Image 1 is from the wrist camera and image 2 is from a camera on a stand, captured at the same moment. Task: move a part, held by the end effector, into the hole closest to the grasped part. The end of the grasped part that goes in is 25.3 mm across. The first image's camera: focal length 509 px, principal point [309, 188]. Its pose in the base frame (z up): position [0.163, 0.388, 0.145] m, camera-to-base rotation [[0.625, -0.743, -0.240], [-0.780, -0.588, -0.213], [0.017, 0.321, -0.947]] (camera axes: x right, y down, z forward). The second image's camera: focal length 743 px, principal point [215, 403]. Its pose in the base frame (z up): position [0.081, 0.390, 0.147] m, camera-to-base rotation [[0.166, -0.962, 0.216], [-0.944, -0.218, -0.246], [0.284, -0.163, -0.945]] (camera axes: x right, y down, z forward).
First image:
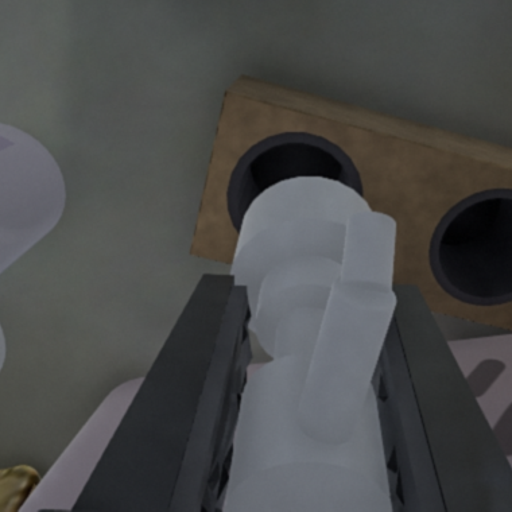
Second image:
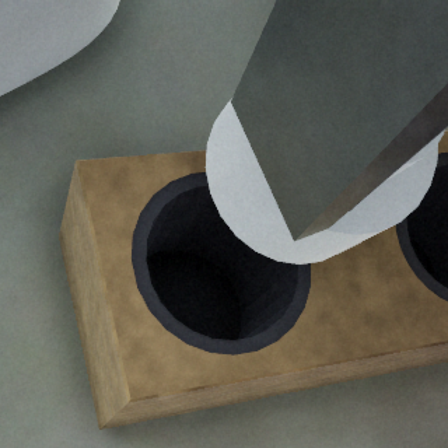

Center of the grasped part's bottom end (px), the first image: [309, 237]
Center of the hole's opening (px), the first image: [295, 199]
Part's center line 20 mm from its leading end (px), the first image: [310, 304]
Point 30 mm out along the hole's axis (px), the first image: [293, 257]
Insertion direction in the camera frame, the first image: [-0.02, -0.32, 0.95]
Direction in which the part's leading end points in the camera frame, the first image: [-0.01, -0.40, 0.92]
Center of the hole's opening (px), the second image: [224, 261]
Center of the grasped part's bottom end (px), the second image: [291, 174]
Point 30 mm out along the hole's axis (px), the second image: [292, 182]
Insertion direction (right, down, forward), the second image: [-0.28, 0.16, 0.95]
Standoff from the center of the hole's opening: 26.1 mm
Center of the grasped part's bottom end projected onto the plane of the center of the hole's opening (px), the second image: [233, 244]
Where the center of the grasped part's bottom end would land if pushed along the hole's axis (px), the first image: [307, 191]

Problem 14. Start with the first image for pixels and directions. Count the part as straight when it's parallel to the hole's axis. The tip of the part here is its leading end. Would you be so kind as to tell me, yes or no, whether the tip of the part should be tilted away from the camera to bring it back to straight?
Yes

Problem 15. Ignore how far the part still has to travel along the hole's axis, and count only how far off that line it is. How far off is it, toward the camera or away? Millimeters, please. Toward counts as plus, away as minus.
+2.1 mm

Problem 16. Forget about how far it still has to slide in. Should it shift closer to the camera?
No

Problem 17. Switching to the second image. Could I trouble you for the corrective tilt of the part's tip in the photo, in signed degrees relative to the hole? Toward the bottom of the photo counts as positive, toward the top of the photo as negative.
+4°

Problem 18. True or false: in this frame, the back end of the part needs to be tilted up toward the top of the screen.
True

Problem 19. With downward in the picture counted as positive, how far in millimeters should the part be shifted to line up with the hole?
+3.2 mm
